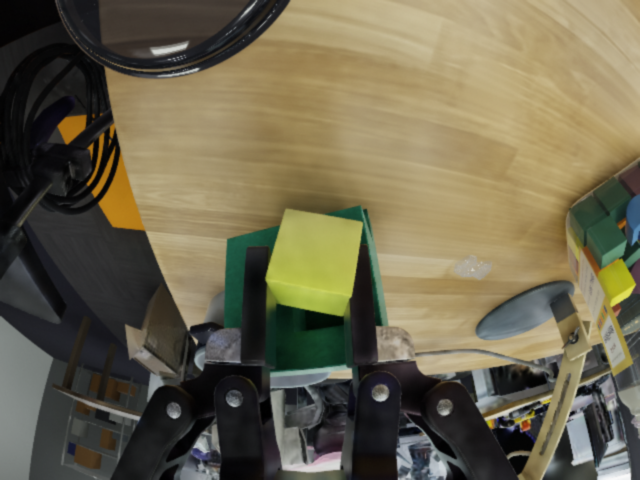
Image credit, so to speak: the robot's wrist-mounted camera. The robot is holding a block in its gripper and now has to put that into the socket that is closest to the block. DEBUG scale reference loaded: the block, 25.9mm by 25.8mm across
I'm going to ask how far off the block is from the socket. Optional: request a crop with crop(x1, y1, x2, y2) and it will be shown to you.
crop(200, 210, 380, 390)
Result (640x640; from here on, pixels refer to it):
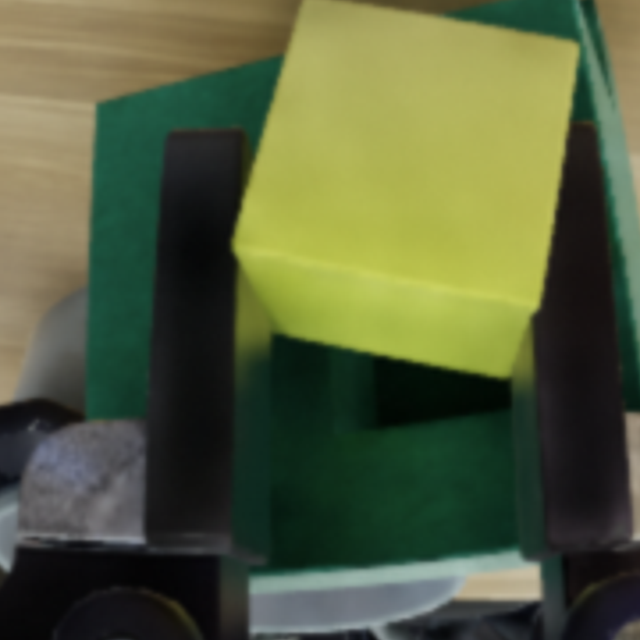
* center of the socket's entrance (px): (436, 303)
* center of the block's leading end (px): (411, 244)
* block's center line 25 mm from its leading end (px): (413, 145)
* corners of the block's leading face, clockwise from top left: (323, 119), (546, 160), (510, 380), (267, 332)
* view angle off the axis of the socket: 22.7°
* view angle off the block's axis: 20.1°
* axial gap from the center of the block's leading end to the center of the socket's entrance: 7.5 mm
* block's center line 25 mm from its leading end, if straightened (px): (324, 154)
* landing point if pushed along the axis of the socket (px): (431, 265)
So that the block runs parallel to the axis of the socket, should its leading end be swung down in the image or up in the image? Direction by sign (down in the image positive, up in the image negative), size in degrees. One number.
-1.0
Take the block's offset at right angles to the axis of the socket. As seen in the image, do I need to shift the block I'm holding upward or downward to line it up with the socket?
downward
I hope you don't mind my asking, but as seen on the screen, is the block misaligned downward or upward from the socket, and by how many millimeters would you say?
Upward, 4.7 mm
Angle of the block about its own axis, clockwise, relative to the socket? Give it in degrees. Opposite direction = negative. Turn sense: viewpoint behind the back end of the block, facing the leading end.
16.6
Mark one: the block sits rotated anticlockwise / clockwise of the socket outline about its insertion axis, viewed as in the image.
clockwise
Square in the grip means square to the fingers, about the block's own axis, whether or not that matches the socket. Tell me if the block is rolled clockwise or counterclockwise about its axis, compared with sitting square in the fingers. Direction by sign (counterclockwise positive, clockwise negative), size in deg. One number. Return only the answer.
-12.3
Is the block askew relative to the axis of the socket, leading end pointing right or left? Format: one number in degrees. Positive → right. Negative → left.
-18.0
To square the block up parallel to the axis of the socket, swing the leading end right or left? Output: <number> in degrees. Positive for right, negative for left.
18.0
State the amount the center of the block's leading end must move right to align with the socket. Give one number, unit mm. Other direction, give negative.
0.6
